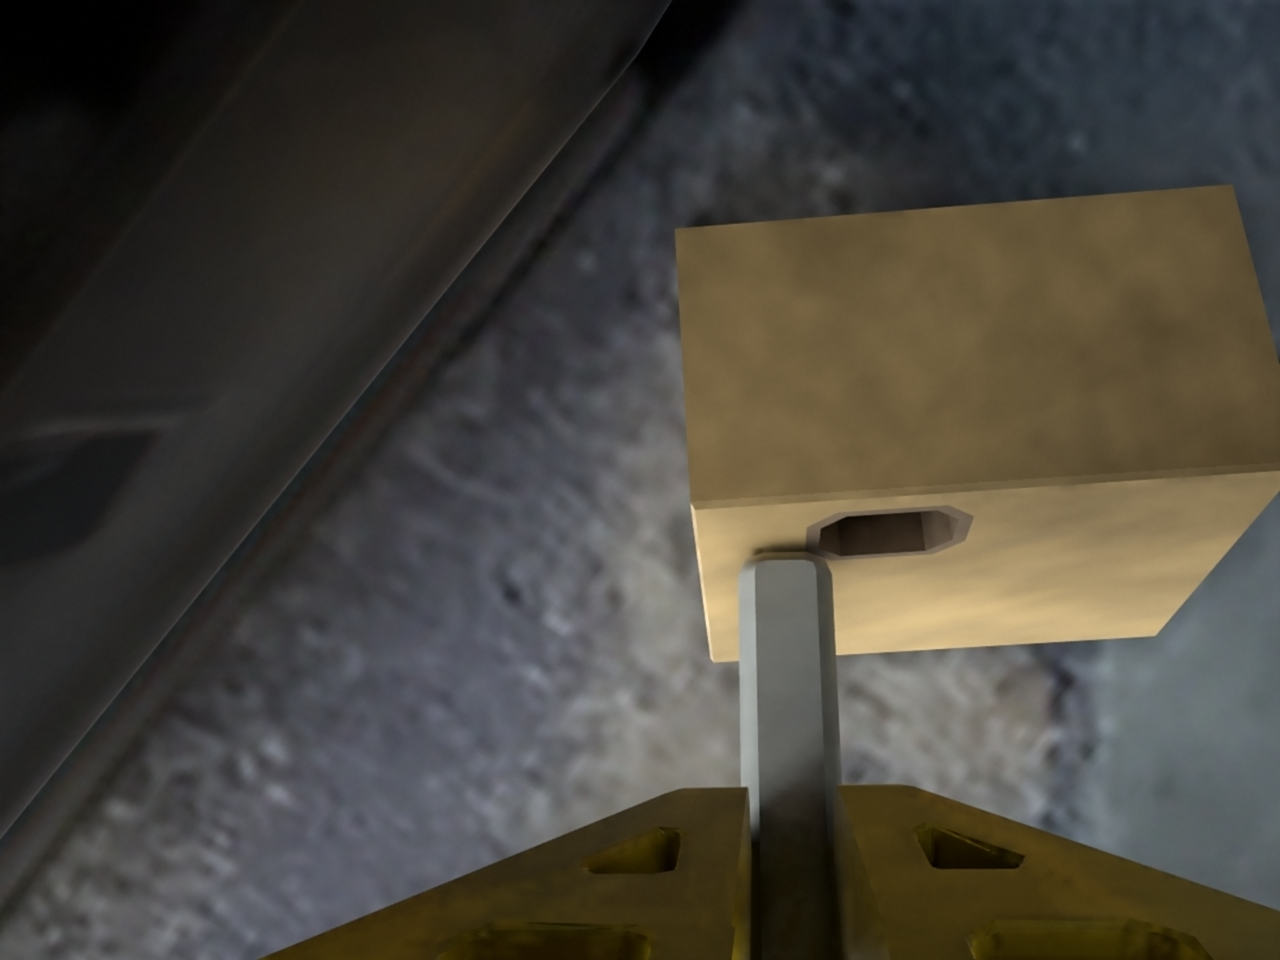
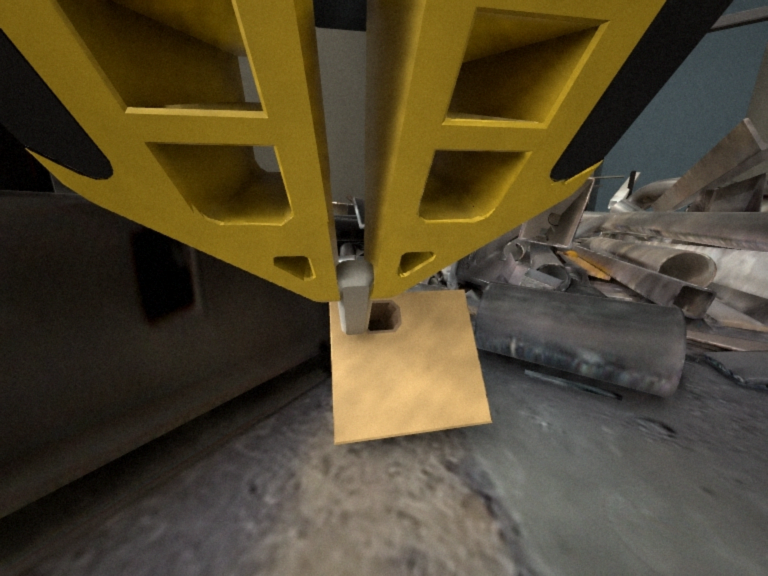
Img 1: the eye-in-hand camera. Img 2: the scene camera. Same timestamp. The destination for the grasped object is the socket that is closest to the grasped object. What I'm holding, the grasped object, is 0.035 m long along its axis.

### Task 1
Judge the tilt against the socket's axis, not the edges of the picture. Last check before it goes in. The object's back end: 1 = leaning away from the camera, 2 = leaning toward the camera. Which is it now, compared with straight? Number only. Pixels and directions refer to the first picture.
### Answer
2

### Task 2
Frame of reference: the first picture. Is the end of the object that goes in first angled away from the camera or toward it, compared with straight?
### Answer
away

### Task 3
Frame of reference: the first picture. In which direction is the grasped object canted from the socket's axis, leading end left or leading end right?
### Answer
right

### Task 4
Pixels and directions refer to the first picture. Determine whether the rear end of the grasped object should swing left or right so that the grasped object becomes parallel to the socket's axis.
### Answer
right

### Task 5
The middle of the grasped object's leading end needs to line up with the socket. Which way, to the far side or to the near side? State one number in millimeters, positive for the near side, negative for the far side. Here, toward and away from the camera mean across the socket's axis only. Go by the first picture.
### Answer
2.1
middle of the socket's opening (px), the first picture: (887, 534)
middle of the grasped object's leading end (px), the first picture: (784, 559)
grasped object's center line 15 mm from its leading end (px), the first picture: (789, 745)
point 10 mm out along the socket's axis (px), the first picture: (902, 660)
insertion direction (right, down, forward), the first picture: [-0.04, -0.91, 0.41]
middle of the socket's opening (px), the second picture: (380, 316)
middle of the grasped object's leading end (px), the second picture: (354, 326)
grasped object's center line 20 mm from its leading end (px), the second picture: (354, 301)
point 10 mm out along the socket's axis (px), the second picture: (386, 306)
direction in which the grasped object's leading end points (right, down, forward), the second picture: [-0.10, 0.41, 0.91]
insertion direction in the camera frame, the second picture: [-0.16, 0.35, 0.92]
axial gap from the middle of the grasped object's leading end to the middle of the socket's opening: 0.5 mm
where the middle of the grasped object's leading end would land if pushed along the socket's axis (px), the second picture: (354, 327)
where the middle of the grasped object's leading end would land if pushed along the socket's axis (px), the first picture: (783, 553)
